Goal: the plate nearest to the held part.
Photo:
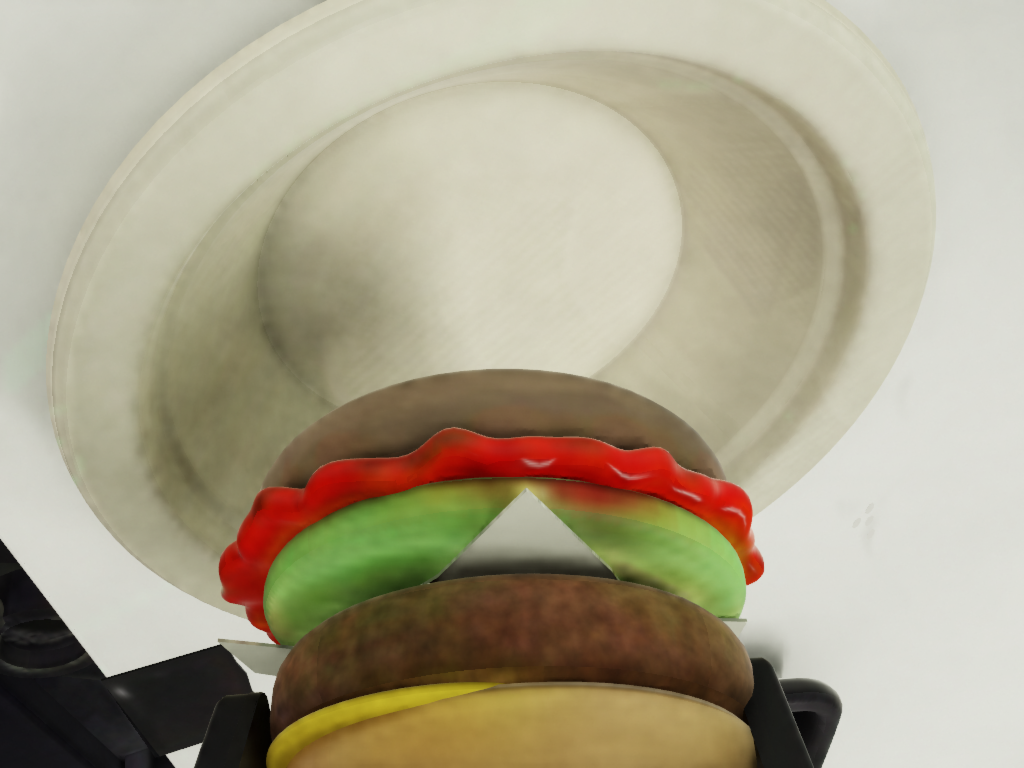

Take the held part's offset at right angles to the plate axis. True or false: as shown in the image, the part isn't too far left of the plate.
False

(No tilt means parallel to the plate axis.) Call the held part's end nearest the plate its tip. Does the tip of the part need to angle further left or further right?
Further left

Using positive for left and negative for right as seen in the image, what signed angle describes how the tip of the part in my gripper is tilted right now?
-14°

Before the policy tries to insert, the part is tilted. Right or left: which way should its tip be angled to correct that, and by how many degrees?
Left, 14 degrees

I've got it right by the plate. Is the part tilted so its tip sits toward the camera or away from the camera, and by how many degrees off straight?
Tip toward the camera, 4°
